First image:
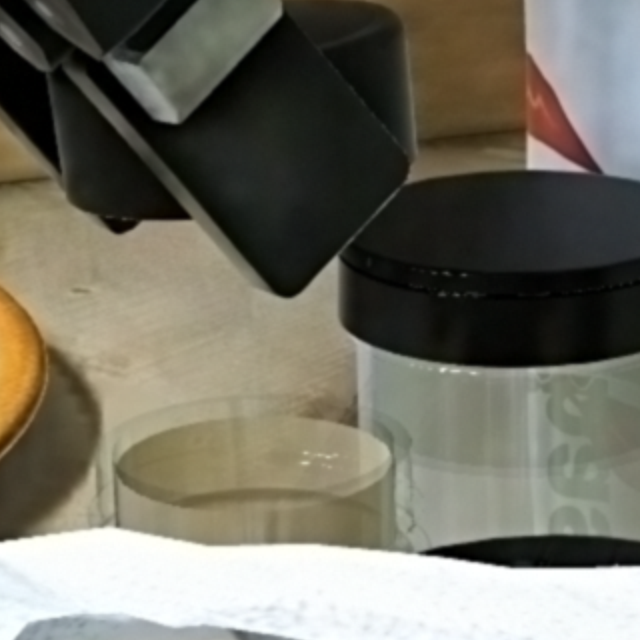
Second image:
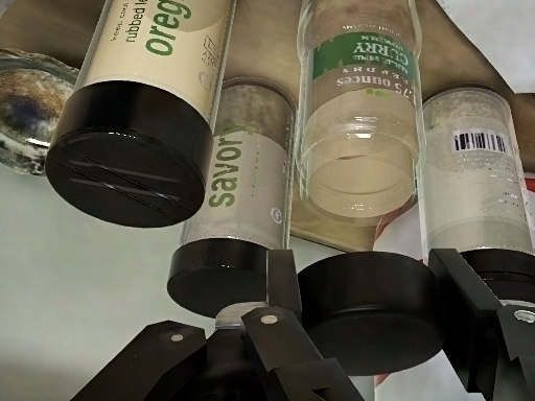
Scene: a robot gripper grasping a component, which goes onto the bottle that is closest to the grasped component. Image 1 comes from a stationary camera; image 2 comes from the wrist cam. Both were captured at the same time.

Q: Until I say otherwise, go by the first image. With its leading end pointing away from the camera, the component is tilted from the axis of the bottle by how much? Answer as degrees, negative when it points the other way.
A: -3

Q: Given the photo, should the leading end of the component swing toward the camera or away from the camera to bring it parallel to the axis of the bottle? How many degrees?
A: 3 deg away

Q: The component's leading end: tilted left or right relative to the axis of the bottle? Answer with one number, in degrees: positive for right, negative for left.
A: 5
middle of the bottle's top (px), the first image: [253, 446]
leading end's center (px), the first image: [241, 175]
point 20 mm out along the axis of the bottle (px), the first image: [247, 283]
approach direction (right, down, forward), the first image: [0.04, 0.96, 0.28]
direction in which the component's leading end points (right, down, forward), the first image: [0.12, 0.97, 0.23]
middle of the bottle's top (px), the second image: [360, 193]
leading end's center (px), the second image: [361, 290]
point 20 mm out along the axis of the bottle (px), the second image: [360, 250]
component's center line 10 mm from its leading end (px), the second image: [364, 323]
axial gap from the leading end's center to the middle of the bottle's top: 33.1 mm
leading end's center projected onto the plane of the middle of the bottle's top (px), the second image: [360, 193]
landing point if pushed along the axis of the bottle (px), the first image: [252, 446]

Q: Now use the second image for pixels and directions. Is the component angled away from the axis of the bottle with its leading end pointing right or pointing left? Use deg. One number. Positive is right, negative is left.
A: -5
